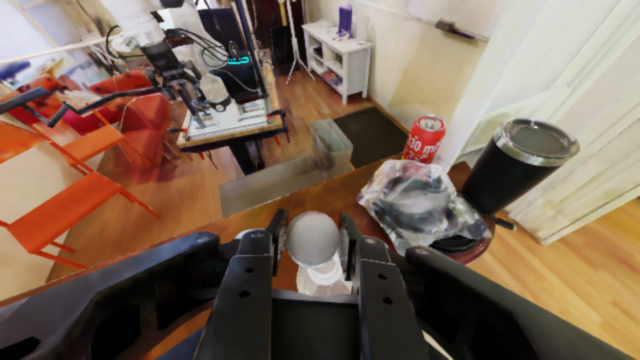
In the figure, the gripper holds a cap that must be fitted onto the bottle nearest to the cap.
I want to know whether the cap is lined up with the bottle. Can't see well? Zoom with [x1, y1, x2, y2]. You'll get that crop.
[230, 210, 360, 340]
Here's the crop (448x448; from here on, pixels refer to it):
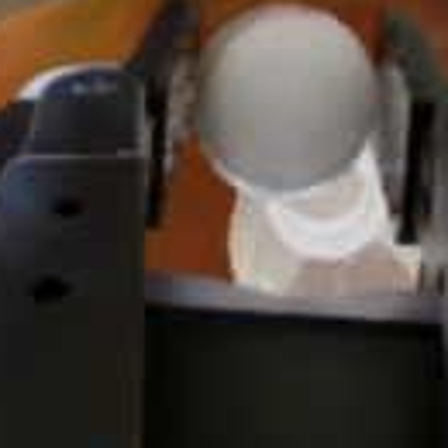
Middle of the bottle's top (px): (322, 174)
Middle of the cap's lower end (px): (283, 109)
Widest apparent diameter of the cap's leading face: 177 px
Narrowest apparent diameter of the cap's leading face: 173 px
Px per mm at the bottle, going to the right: 4.1
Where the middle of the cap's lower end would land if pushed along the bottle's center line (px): (310, 212)
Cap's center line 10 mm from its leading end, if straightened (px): (276, 84)

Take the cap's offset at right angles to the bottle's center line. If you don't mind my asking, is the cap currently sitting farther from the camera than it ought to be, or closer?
closer

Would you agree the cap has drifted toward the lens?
Yes

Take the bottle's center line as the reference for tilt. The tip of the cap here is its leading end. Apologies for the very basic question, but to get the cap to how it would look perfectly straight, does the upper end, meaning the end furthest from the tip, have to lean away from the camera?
Yes
